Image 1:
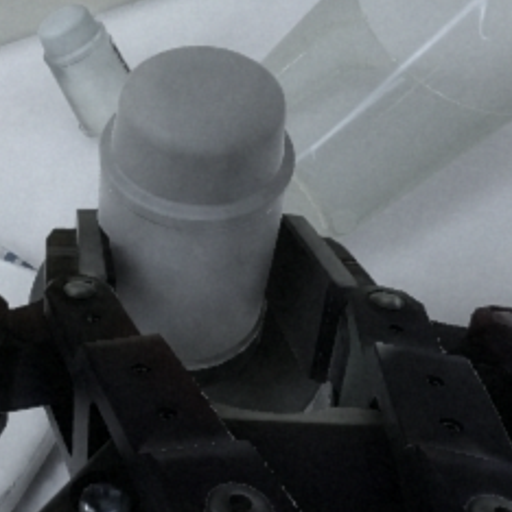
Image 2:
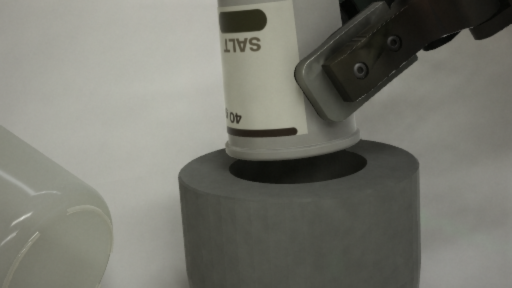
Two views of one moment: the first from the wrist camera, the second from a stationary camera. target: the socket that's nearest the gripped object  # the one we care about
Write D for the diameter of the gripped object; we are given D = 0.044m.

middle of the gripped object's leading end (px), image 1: [175, 293]
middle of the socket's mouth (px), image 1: [173, 308]
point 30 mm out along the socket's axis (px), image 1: [175, 242]
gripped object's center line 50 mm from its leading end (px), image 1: [195, 160]
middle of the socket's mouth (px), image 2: [297, 164]
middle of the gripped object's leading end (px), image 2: [293, 146]
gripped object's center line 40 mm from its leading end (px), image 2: [280, 22]
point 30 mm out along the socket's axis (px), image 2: [292, 73]
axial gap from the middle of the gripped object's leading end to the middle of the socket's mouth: 6.2 mm
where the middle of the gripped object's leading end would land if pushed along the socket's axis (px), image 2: [294, 164]
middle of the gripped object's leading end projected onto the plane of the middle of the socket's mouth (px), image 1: [174, 305]

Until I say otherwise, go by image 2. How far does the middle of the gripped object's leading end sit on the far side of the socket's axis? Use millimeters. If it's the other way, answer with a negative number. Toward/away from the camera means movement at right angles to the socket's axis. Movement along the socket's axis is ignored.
0.1

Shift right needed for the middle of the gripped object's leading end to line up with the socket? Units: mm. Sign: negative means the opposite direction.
1.1

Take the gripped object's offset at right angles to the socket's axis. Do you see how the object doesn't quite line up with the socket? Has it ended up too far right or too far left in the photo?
It's ended up too far left.

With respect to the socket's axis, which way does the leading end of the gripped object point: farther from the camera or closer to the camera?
closer

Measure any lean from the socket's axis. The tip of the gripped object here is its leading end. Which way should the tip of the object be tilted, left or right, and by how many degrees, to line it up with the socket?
Left, 3 degrees

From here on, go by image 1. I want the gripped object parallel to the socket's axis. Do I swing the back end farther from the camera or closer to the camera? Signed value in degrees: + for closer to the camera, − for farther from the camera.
1
